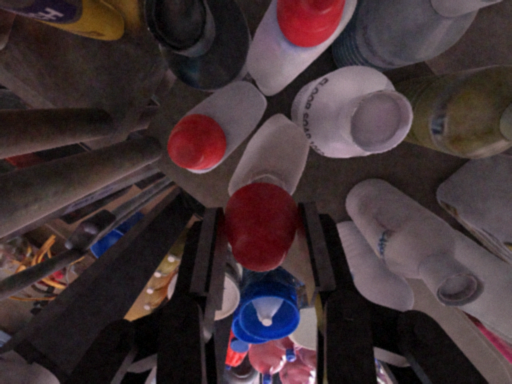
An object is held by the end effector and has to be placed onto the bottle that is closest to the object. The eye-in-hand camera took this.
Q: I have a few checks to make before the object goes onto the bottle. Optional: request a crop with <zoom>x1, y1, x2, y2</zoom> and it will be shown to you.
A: <zoom>200, 120, 350, 270</zoom>
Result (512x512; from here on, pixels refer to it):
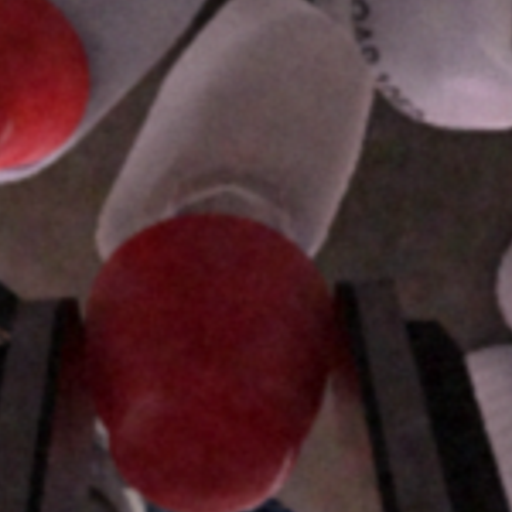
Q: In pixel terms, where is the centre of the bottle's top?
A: [224, 255]
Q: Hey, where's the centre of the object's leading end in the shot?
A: [209, 328]
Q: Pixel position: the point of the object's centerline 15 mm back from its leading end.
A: [206, 385]
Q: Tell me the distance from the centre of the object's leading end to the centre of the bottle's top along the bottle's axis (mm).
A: 40.0
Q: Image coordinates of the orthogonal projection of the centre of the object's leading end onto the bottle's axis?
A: [220, 361]
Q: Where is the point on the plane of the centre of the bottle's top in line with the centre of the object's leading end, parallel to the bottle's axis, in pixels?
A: [216, 228]
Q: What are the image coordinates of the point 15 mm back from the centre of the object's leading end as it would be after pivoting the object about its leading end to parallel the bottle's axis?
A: [205, 385]
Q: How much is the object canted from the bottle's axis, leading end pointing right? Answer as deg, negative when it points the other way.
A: -0.3
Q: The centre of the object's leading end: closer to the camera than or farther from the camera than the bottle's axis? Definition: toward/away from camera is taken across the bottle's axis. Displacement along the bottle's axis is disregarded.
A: closer
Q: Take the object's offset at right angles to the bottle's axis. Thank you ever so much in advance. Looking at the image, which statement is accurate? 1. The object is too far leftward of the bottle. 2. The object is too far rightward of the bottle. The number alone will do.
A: 1
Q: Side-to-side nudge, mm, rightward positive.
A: 1.8 mm
